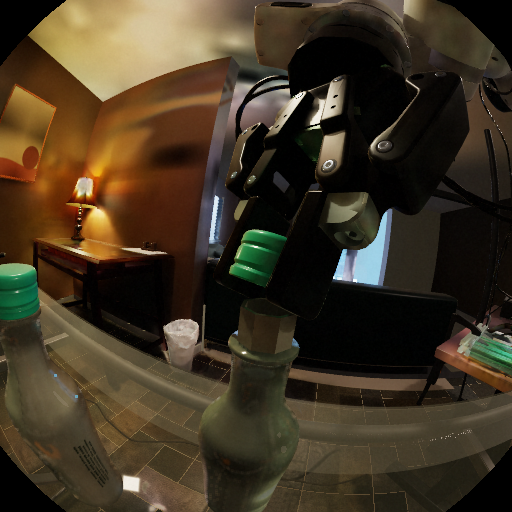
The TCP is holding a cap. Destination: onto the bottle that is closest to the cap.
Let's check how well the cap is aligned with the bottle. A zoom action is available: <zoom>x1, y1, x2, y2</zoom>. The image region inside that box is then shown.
<zoom>190, 200, 330, 340</zoom>
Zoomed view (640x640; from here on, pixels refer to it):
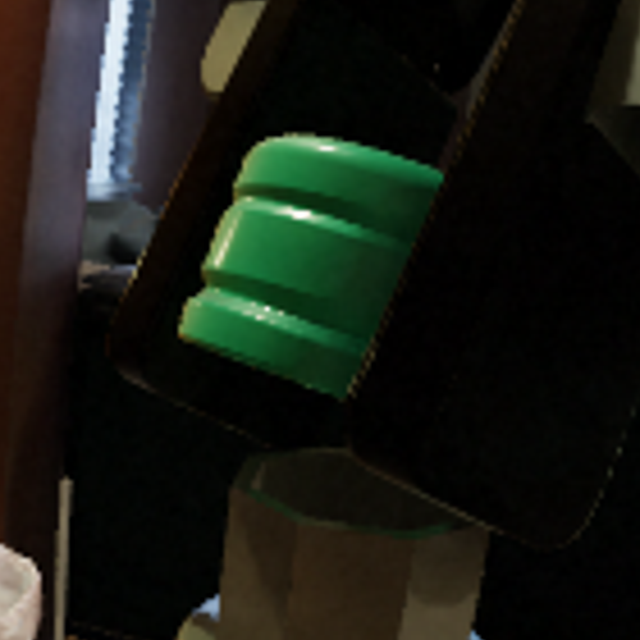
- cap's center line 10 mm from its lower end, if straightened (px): (348, 268)
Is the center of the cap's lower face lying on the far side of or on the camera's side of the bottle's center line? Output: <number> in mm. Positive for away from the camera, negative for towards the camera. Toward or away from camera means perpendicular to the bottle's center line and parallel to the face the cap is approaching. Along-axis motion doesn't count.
+1.7
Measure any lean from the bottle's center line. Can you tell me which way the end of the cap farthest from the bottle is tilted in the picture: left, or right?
Right
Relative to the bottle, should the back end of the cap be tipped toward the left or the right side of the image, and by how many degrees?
Toward the left side, 13 degrees
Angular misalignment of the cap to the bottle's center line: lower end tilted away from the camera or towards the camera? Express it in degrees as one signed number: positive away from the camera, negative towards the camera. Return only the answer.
-14
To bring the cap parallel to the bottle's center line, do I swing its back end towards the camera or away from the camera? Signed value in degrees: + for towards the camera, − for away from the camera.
+14
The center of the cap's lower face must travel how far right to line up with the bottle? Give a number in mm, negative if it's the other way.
+3.4
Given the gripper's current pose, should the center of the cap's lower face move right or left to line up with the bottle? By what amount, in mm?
3.4 mm right
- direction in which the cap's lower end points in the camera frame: [-0.35, 0.93, -0.13]
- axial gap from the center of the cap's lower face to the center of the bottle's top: 6.5 mm
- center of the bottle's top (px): (364, 488)
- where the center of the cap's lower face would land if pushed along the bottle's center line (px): (322, 475)
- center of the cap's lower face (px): (332, 396)
